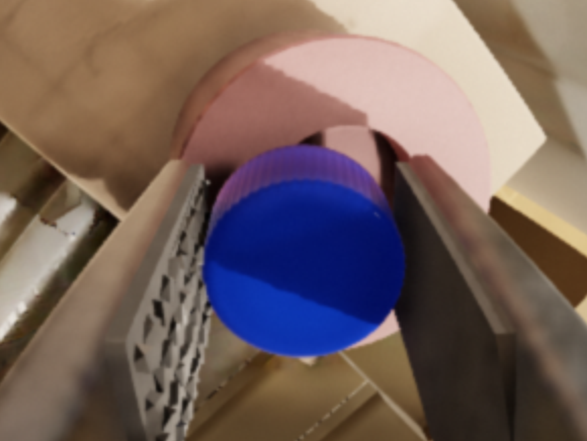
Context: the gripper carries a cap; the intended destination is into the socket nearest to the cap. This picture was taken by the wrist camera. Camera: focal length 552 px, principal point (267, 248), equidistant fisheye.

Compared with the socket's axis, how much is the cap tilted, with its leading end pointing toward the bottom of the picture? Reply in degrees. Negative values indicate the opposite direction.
-4

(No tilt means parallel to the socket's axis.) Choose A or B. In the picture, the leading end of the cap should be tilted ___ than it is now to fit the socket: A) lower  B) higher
A
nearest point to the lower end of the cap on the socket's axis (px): (355, 221)

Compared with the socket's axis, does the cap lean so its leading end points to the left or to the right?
right

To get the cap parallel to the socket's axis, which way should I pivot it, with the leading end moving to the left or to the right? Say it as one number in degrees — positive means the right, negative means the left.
-11

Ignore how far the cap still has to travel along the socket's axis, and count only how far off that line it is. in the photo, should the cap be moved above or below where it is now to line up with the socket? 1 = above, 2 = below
1

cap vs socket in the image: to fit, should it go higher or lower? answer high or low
high
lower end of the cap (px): (301, 230)

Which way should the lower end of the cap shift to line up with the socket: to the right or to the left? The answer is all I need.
right

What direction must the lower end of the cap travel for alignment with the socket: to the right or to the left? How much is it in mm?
right, 9.9 mm
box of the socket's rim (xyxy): [260, 125, 422, 285]
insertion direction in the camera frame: [-0.17, -0.40, 0.90]
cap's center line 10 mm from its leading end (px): (302, 258)
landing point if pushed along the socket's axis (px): (293, 217)
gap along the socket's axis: 6.3 mm
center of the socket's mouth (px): (344, 209)
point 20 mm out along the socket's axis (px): (383, 253)
